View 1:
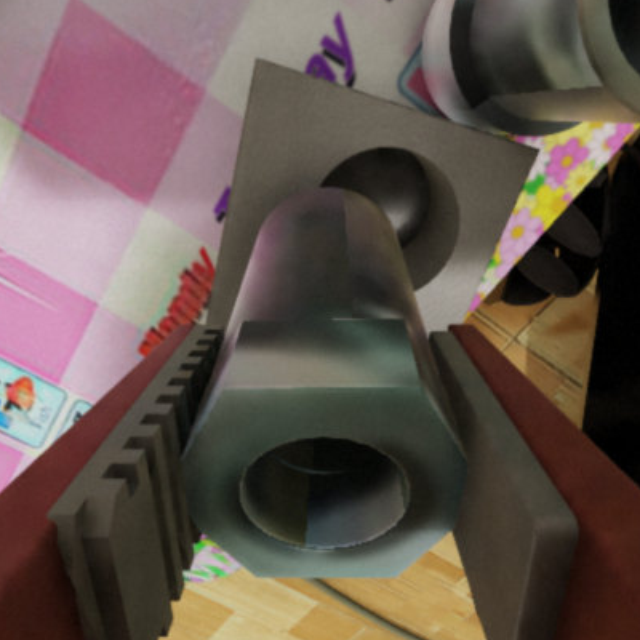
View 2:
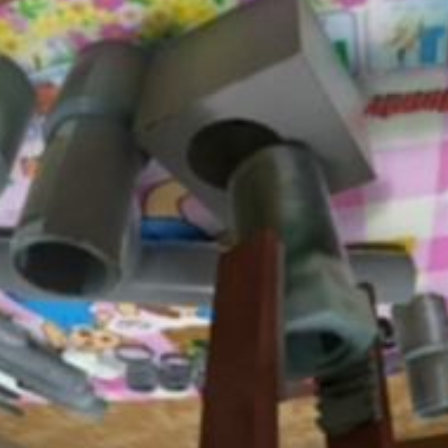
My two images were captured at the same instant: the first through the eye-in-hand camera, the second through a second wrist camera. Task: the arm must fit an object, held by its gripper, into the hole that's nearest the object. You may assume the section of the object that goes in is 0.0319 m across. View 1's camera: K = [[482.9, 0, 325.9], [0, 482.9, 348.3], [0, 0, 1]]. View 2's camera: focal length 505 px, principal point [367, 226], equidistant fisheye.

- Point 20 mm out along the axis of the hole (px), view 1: [393, 251]
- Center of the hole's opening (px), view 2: [237, 157]
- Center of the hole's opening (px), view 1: [383, 228]
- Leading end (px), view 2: [275, 183]
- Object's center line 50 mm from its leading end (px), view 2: [300, 306]
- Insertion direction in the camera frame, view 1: [0.01, -0.44, 0.90]

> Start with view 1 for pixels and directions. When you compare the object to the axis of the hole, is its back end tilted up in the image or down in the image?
Down

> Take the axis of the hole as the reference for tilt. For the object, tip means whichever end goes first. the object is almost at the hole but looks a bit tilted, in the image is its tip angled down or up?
its tip is angled up.
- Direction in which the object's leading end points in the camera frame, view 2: [-0.25, -0.73, 0.64]

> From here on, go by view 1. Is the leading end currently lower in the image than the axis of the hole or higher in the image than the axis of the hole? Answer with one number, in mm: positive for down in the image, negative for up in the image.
5
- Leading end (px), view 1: [327, 260]
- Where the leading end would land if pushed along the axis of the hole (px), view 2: [275, 167]
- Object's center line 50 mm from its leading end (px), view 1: [325, 413]
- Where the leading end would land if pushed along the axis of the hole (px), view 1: [327, 251]
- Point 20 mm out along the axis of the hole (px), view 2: [235, 203]

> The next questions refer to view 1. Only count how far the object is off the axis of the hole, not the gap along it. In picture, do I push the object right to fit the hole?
Yes

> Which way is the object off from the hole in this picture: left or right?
left

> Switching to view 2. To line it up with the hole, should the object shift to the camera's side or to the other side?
the camera's side
